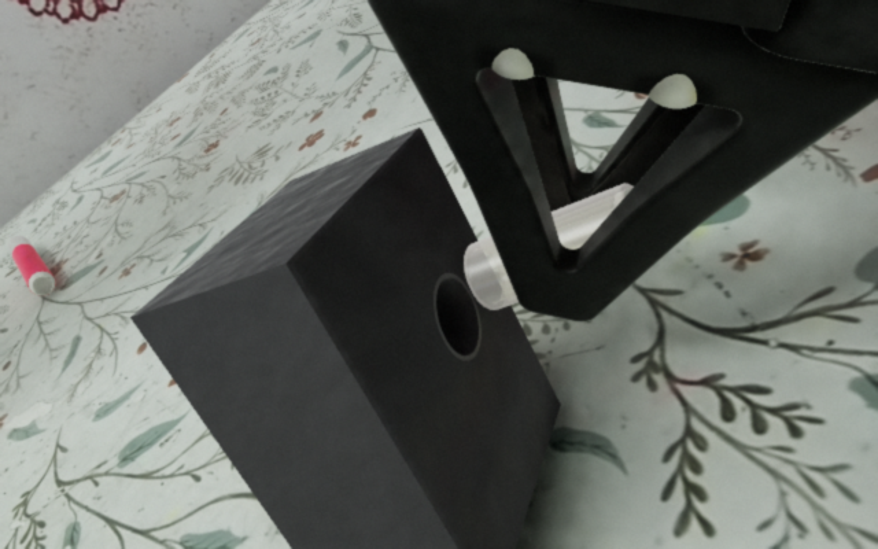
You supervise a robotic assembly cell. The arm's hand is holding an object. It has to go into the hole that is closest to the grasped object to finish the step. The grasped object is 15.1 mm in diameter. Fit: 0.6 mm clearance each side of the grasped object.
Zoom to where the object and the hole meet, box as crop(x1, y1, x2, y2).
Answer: crop(400, 140, 630, 370)
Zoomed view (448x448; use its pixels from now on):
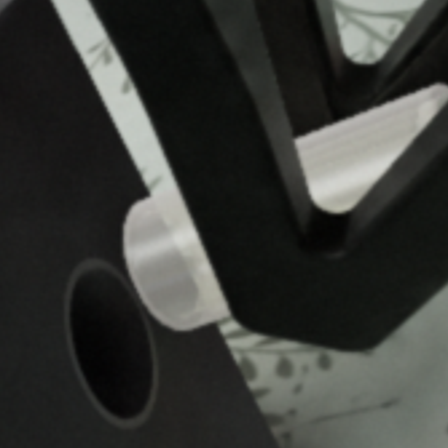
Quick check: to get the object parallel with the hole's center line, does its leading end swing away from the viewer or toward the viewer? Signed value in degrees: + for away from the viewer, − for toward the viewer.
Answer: -5
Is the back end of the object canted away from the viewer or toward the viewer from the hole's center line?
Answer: toward
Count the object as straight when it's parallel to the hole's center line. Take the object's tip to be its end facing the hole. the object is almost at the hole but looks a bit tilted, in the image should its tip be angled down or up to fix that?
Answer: its tip should be angled up.
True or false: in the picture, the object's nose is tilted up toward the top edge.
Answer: False
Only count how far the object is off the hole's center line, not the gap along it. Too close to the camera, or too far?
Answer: Too far.
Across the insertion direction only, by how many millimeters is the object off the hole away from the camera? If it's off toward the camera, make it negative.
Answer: +10.7 mm
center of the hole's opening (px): x=112, y=342
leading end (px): x=164, y=265
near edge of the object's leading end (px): x=129, y=274
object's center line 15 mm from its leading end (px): x=280, y=222
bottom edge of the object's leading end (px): x=186, y=330
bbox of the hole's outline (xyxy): [70, 267, 152, 419]
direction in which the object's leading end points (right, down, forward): [-0.78, 0.30, 0.55]
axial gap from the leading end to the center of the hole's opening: 3.0 mm
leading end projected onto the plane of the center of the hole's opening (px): x=140, y=272
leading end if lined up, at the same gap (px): x=137, y=336
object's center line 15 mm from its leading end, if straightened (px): x=288, y=229
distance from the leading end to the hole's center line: 12.5 mm
